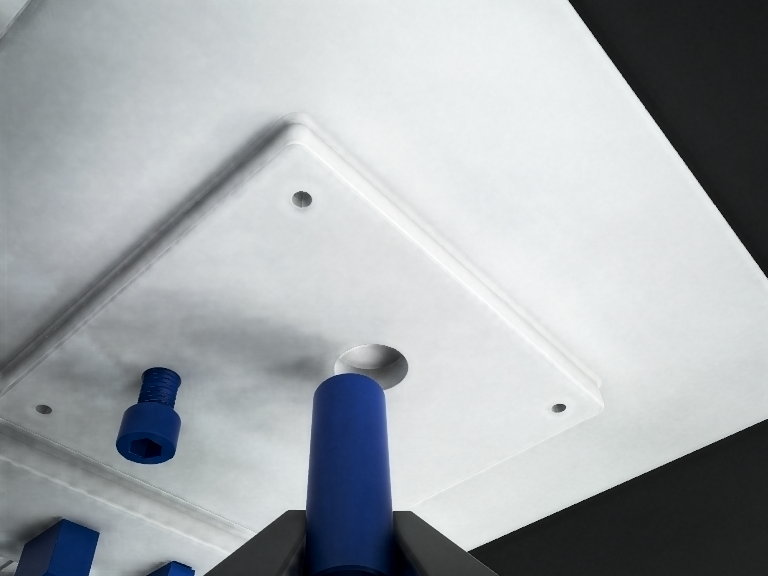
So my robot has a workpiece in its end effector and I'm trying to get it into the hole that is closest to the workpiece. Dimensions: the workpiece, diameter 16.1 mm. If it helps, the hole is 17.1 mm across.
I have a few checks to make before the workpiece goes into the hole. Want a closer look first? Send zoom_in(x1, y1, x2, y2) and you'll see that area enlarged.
zoom_in(140, 126, 590, 576)
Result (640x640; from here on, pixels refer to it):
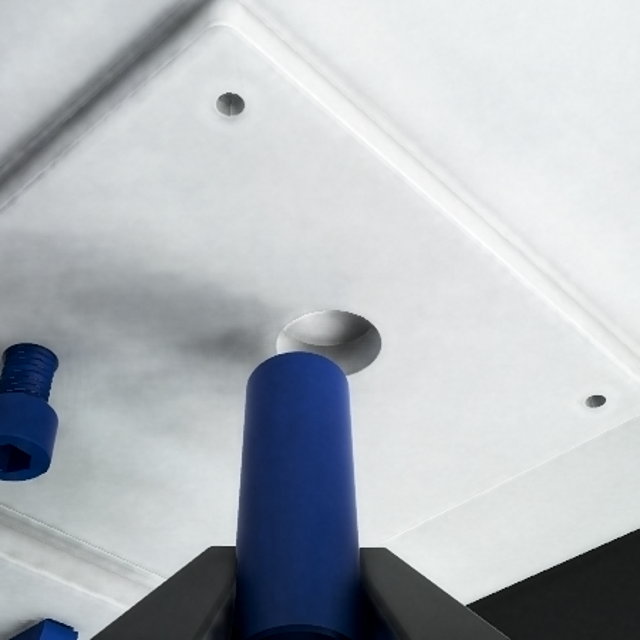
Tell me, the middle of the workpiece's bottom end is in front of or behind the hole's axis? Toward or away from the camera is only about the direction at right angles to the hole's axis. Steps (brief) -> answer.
Leading end at [297, 389], hole at [329, 346]
Gap along the axis ≈ 11.2 mm
Pushed straight in, it lands at [297, 335]
Its miss has a component of 11.6 px toward the viewer
Scale that way ≈ 3.97 px/mm
Offset = 11.6 / 3.97 = 2.9 mm
=> in front
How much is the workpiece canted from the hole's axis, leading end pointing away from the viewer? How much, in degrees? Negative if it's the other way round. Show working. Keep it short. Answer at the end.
Leading end at [297, 389]
30 mm back along its center line: [297, 541]
If it were straight, that would be at [300, 566]
The difference has a component of 21.5 px toward the viewer
At about 3.86 px/mm, that's 21.5 / 3.86 = 5.6 mm
Its tail end leans asin(5.6 / 30) = 11° that way, so its leading end points away from the viewer
=> 11
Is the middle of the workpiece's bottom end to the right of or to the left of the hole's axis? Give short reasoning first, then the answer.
Leading end at [297, 389], hole at [329, 346]
Gap along the axis ≈ 11.2 mm
Pushed straight in, it lands at [297, 335]
Its miss has a component of 31.7 px to the left
Scale that way ≈ 6.05 px/mm
Offset = 31.7 / 6.05 = 5.2 mm
=> left
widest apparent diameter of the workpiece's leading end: 103 px
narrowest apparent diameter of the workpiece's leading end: 78 px
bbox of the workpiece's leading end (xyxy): [246, 349, 348, 427]
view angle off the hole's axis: 50 degrees
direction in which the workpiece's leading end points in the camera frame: [-0.04, -0.53, 0.84]
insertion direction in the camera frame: [-0.05, -0.68, 0.73]
